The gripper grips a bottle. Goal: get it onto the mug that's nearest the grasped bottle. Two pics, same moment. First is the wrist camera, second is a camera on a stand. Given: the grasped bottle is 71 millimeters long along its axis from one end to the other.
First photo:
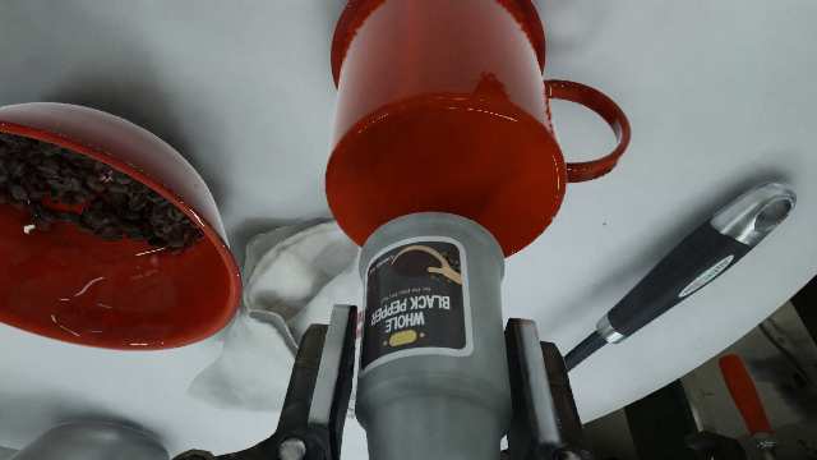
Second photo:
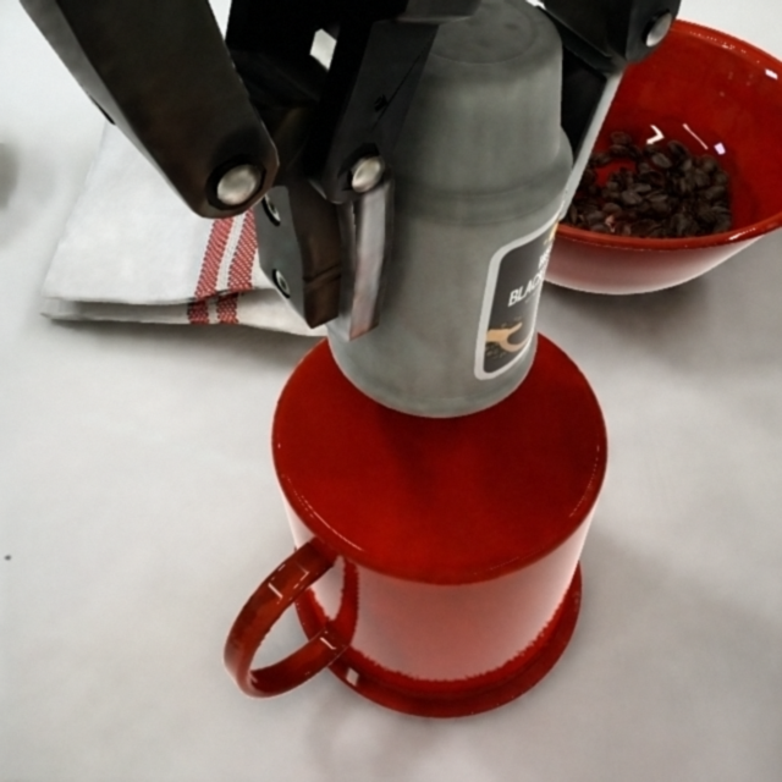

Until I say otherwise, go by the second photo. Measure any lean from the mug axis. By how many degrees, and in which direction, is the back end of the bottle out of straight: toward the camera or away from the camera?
3°, toward the camera

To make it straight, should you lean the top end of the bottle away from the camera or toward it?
away

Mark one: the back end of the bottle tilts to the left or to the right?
right

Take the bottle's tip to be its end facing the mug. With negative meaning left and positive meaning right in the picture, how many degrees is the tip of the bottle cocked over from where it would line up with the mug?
-3°

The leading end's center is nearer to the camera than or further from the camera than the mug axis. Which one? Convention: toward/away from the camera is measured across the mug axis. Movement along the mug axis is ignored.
further

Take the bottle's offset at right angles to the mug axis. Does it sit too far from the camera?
Yes.

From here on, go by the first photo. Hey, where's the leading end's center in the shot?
(431,264)

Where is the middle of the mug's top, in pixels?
(443,201)

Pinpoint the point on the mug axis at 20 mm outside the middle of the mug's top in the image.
(445,247)

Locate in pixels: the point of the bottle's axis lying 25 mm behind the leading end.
(432,330)

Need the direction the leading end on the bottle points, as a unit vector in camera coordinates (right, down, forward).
[0.02, -0.69, 0.72]

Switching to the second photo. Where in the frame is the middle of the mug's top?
(440,418)

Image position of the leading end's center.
(431,334)

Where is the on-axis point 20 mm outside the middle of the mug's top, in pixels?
(444,363)

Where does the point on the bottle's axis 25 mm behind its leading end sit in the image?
(440,252)

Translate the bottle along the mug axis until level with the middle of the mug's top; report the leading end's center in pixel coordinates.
(428,390)

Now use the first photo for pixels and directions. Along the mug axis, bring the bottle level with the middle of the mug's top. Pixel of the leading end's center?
(431,218)

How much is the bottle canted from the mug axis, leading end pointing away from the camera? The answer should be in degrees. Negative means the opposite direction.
4

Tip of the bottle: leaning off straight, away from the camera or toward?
Away

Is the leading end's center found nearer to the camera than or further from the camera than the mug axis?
further

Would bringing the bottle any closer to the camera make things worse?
No

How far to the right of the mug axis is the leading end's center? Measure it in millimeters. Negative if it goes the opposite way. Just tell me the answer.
-4.3

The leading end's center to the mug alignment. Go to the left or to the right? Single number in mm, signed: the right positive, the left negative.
4.3
